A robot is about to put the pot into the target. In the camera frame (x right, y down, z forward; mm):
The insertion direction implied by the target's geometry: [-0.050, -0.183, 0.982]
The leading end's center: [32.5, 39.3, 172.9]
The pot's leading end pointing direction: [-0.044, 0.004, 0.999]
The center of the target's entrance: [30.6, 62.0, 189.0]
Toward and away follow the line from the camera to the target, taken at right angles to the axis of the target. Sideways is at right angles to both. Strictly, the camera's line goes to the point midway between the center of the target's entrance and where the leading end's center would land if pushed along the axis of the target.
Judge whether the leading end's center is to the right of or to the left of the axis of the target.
Right

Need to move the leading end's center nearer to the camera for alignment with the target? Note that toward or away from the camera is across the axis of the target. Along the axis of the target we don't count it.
No

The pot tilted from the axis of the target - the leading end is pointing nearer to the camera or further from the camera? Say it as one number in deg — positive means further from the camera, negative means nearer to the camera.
+10

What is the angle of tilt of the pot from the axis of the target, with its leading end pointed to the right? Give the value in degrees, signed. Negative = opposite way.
-4
